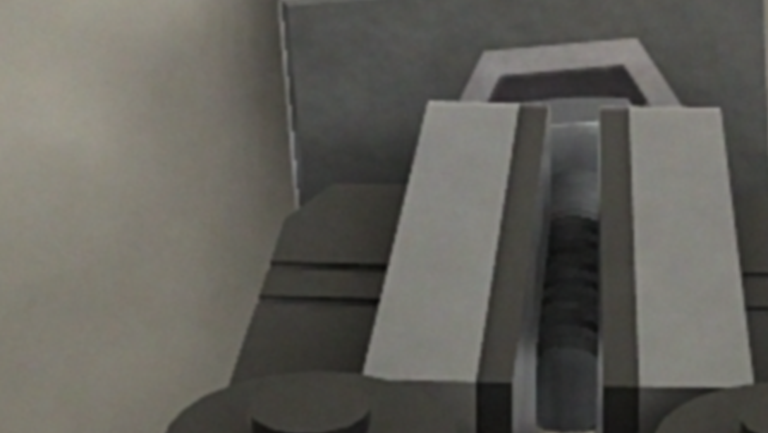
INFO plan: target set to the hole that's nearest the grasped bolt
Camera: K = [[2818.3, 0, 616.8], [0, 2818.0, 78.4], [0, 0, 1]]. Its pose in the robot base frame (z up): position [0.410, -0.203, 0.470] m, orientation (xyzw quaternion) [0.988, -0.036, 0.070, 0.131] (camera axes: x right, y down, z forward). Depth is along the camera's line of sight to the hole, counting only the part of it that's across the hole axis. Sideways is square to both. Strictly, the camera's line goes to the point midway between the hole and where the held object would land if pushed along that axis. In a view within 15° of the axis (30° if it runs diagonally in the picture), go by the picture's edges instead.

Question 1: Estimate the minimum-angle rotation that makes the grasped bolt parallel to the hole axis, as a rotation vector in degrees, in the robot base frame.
[-6, 9, 0]
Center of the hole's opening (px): (568, 174)
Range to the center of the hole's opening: 17.4 cm

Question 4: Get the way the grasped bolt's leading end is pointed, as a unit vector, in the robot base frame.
[0.16, 0.11, -0.98]
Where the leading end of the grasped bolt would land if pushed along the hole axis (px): (572, 174)

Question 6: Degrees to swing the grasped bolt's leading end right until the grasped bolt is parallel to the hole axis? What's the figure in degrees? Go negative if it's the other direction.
-11

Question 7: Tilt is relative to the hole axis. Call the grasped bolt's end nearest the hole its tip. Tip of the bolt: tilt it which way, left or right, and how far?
11° to the left

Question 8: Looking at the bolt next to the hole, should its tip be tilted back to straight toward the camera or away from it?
Its tip should be tilted back away from the camera.
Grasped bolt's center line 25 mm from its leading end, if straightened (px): (641, 323)
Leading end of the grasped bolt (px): (577, 185)
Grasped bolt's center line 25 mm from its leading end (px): (568, 376)

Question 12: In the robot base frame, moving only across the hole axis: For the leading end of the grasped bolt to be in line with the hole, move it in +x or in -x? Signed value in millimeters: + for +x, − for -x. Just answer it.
-0.3
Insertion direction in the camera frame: [-0.15, -0.25, 0.96]

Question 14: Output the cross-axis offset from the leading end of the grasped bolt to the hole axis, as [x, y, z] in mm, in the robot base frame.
[-0.3, 0.0, 0.0]
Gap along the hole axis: 2.3 mm
